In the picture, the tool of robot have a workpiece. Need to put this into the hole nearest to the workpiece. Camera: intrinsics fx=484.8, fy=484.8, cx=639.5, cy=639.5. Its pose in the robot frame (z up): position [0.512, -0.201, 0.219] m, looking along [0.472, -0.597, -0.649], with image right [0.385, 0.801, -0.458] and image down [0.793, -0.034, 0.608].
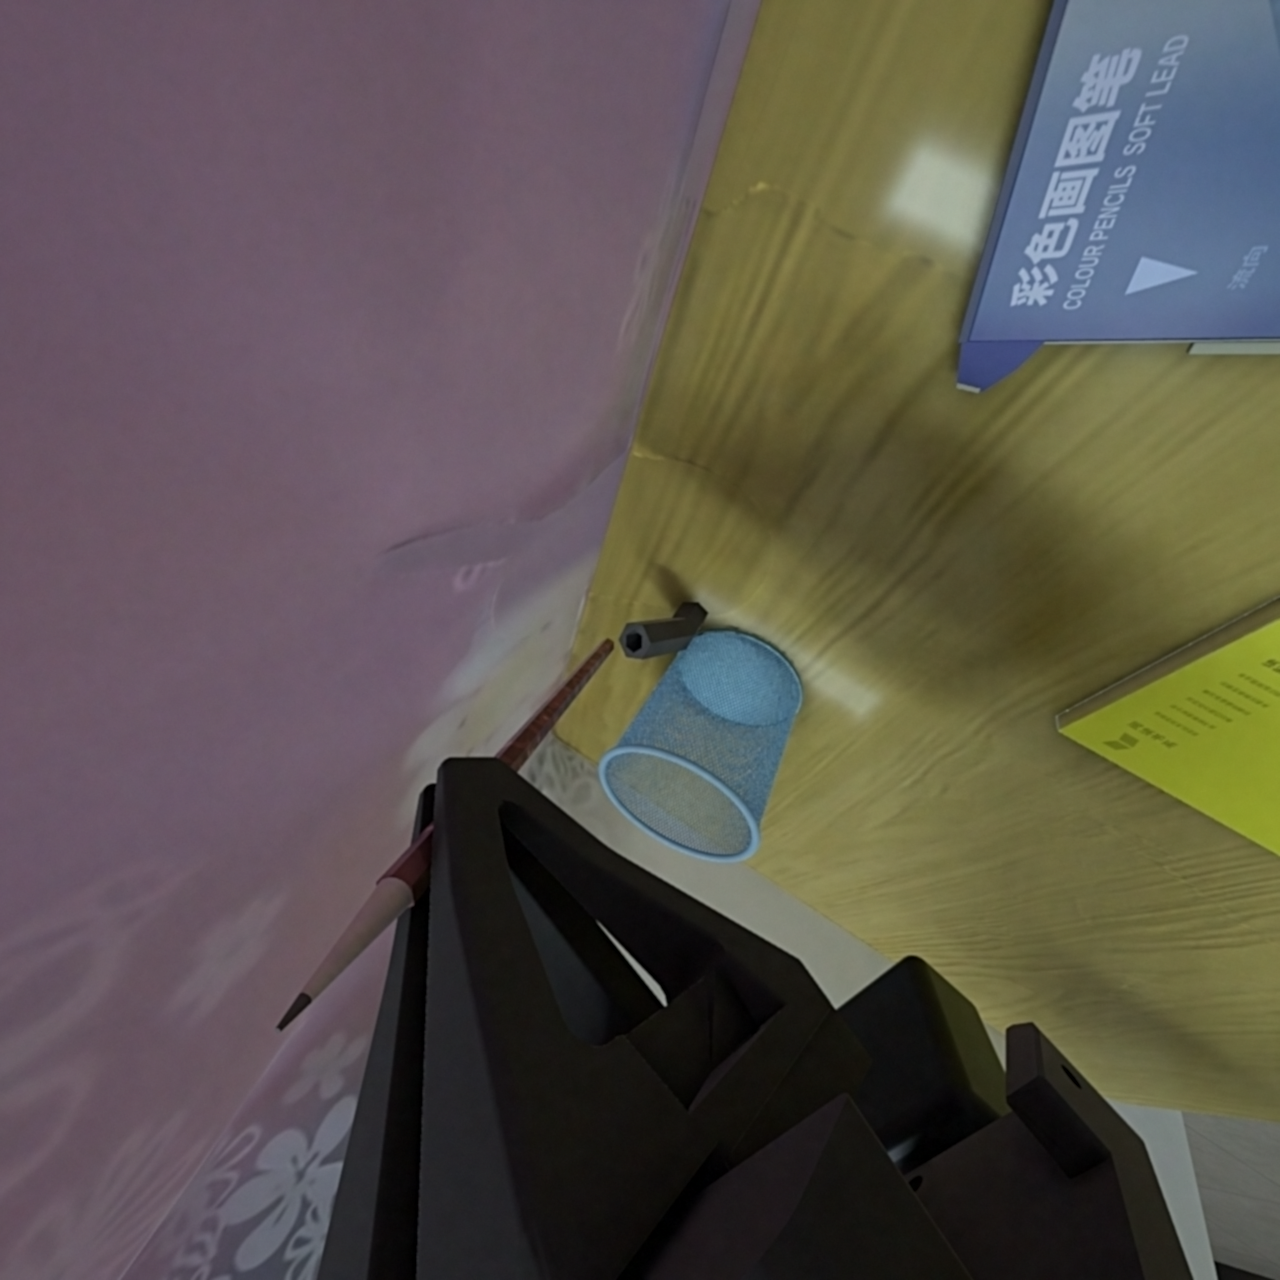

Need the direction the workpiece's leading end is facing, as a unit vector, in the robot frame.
[0.32, -0.45, -0.83]
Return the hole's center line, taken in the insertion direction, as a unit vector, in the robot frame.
[0.52, 0.00, -0.85]
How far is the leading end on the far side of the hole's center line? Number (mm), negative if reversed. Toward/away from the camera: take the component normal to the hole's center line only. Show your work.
Leading end at [607, 644], hole at [633, 641]
Gap along the axis ≈ 17.5 mm
Pushed straight in, it lands at [629, 641]
Its miss has a component of 4.1 px away from the camera
Scale that way ≈ 1.53 px/mm
Offset = 4.1 / 1.53 = 2.7 mm
Answer: 2.7
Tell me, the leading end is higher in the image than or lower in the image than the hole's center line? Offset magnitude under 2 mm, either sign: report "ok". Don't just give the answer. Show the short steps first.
Leading end at [607, 644], hole at [633, 641]
Gap along the axis ≈ 17.5 mm
Pushed straight in, it lands at [629, 641]
Its miss has a component of 0.8 px up in the image
Scale that way ≈ 1.94 px/mm
Offset = 0.8 / 1.94 = 0.4 mm
Answer: ok
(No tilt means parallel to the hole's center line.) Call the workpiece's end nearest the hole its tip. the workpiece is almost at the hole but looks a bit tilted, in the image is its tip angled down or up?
its tip is angled up.
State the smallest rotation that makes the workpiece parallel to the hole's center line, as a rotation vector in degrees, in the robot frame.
[23, -10, 14]
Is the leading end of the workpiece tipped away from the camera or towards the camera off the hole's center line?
Away
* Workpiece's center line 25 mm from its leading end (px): [596, 658]
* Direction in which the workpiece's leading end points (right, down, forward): [0.15, -0.24, 0.96]
